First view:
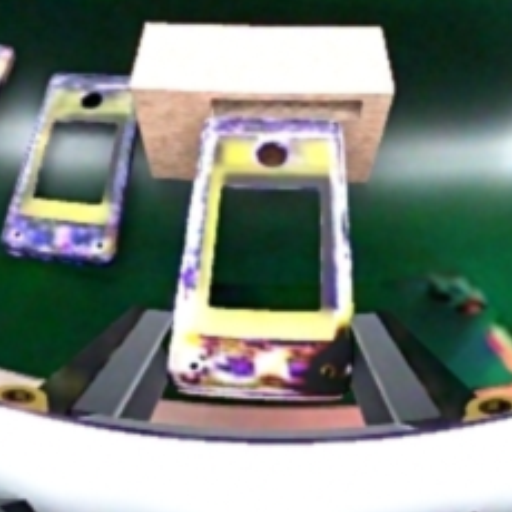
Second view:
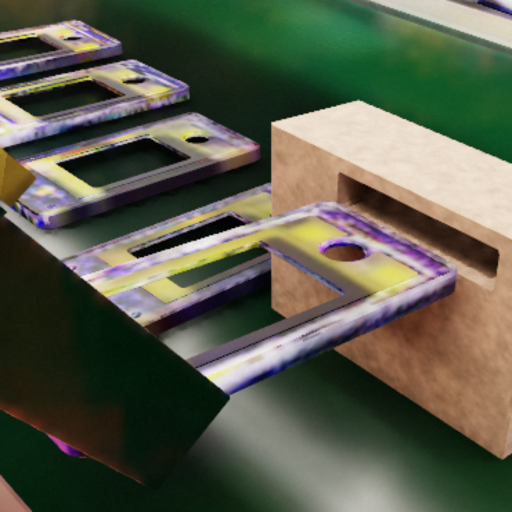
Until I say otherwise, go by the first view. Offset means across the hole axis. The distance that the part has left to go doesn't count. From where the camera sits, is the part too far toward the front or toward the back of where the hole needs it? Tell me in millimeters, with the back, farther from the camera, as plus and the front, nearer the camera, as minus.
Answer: +5.2 mm
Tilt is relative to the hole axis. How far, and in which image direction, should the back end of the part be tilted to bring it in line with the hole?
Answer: 2° to the right
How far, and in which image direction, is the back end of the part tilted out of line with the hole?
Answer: 2° to the left
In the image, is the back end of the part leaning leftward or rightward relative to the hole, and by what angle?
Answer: Leftward, 2°
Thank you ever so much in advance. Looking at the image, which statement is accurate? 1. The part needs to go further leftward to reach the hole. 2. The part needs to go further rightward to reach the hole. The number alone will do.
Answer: 2
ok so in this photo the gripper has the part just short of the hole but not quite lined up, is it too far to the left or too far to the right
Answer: too far to the left
